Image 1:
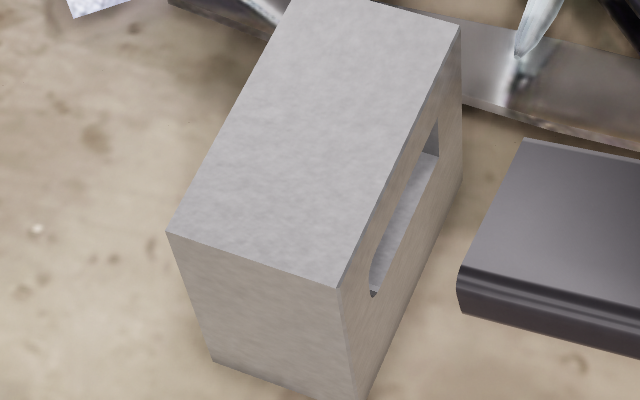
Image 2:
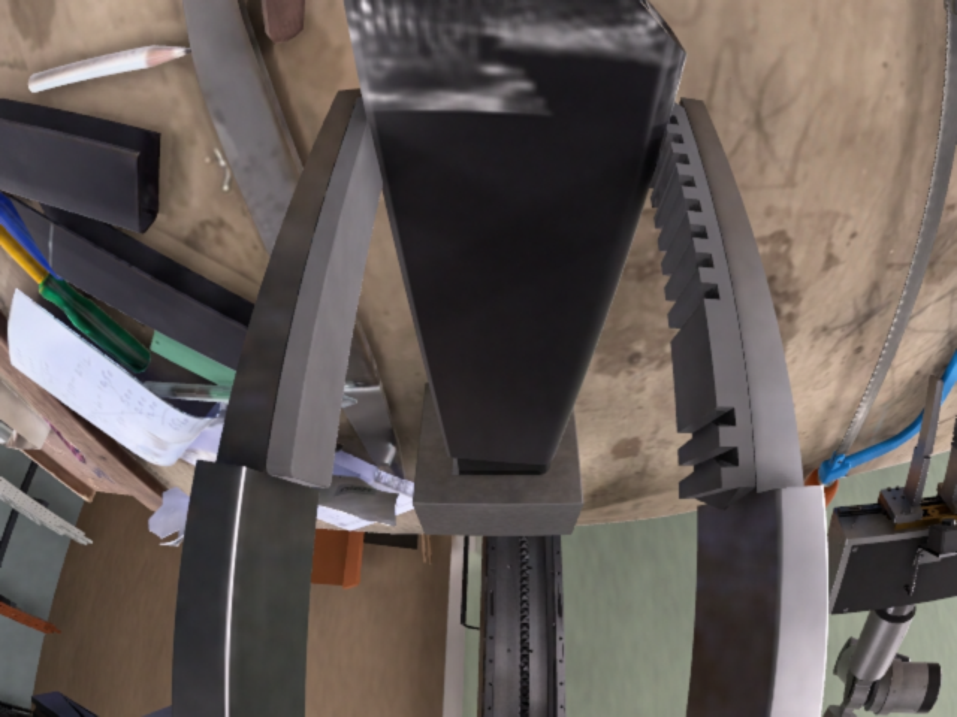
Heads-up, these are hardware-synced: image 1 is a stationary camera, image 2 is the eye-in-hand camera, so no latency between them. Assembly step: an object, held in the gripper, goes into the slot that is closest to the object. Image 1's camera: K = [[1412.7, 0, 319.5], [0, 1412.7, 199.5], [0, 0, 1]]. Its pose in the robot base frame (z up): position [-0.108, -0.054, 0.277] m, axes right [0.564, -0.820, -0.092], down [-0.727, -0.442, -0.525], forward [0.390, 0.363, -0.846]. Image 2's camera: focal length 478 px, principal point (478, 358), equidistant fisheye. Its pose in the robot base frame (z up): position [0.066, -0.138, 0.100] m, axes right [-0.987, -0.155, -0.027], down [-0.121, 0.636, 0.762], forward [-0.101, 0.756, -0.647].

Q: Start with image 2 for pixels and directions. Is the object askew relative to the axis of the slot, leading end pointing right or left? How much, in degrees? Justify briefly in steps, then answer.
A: Leading end at (502, 443)
50 mm back along its center line: (506, 389)
If it were straight, that would be at (502, 363)
The difference has a component of 3.4 px right
At about 3.21 px/mm, that's 3.4 / 3.21 = 1.1 mm
Its tail end leans asin(1.1 / 50) = 1° that way, so its leading end points left
So: Left, 1°
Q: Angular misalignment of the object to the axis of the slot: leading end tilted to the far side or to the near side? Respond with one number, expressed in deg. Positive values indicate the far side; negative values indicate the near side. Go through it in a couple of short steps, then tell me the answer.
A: If it were straight, the object would be seen about 30° from end-on
It's seen about 19° from end-on
Its tail end leans 30 - 19 = 11° to the near side, so its leading end points to the far side
So: 11
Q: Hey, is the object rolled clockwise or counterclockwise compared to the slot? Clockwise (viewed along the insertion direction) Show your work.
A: Across its leading end, its midline runs from (450, 438) to (554, 446)
Matched to the slot, that would run from (450, 442) to (554, 443)
So it's rolled about 4° clockwise
So: Clockwise
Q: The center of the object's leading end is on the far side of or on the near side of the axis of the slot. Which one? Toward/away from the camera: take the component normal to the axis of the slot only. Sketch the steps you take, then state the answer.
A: Image 2: leading end at (502, 443), slot at (501, 458)
Image 1: leading end at (494, 228), slot at (404, 210)
Let g be the gap along the axis, d the offset away from image 2's camera, and s the offset to the right in image 2
s ≈ 0.3 mm
In image 2 it looks 6.0 mm out along the axis: 0.48 g + 0.88 d = 6.0
In image 1 it looks 20.3 mm out along the axis: 0.97 g + 0.19 d - 0.11 s = 20.3
Solving: g = 22.0 mm, d = -5.2 mm
So: Near side
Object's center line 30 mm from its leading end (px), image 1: (624, 258)
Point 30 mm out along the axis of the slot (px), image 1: (528, 249)
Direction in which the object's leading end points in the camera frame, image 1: [-0.87, -0.20, 0.44]
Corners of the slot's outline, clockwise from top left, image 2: (454, 441), (549, 441), (551, 474), (452, 474)
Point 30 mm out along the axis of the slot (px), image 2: (501, 421)
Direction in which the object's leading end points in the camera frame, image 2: [0.02, 0.49, 0.87]
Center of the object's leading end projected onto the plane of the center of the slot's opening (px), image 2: (502, 468)
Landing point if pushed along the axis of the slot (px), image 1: (403, 200)
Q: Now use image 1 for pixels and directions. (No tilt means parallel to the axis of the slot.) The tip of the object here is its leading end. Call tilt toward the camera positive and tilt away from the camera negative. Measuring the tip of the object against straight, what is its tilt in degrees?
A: -10°
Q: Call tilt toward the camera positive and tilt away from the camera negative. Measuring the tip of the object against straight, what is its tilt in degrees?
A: -10°
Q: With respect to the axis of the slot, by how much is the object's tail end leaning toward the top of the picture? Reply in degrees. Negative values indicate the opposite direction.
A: 4
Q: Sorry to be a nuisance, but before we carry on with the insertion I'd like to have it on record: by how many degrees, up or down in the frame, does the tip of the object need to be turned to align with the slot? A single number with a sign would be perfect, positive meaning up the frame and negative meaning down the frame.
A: +4°
